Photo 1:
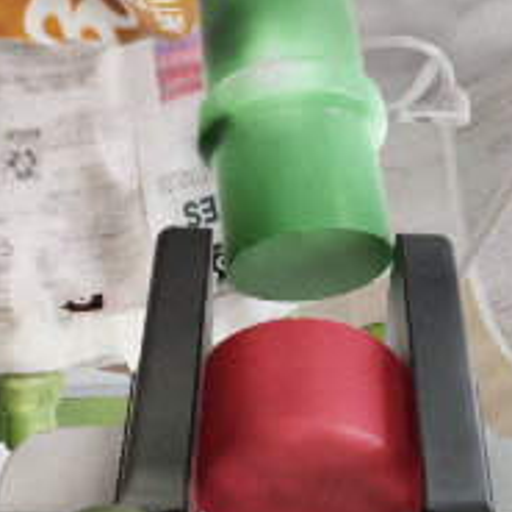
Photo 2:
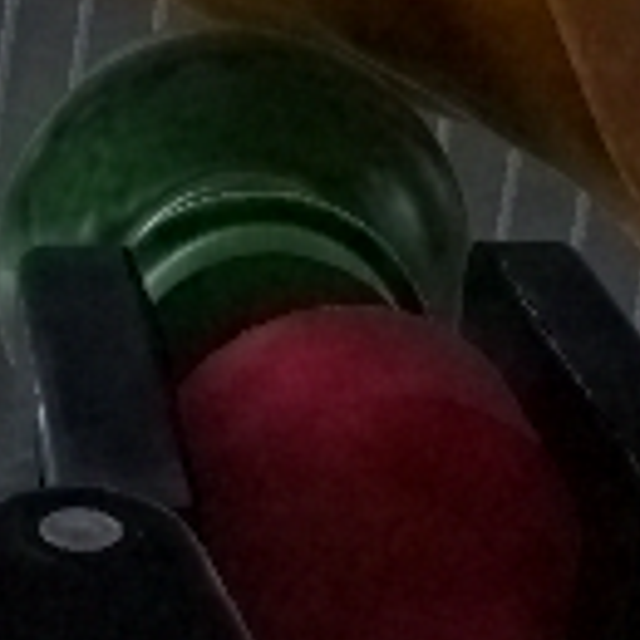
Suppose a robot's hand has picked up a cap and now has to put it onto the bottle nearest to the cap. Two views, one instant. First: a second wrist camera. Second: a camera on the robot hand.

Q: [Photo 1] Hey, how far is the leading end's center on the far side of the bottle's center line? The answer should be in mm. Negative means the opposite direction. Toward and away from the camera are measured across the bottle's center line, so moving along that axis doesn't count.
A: -2.3
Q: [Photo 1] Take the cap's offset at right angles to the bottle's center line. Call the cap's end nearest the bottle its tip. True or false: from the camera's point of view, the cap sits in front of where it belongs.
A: True
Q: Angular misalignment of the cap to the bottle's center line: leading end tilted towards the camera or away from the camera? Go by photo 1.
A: Away
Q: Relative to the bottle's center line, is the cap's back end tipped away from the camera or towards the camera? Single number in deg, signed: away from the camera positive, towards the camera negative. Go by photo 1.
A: -18
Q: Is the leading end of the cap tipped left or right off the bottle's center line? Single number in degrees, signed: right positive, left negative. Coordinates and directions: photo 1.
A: 7
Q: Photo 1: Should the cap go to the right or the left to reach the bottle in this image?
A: The right
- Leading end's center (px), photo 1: (302, 385)
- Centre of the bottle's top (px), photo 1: (310, 267)
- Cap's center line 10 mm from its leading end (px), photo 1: (300, 462)
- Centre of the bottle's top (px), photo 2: (270, 411)
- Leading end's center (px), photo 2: (330, 484)
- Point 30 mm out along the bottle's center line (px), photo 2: (295, 496)
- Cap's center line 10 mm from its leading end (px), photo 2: (367, 565)
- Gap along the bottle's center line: 15.3 mm
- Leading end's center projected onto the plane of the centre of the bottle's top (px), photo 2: (314, 442)
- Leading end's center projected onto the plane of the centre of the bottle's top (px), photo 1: (287, 262)
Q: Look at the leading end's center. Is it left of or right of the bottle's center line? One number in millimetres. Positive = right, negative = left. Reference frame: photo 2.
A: 2.9
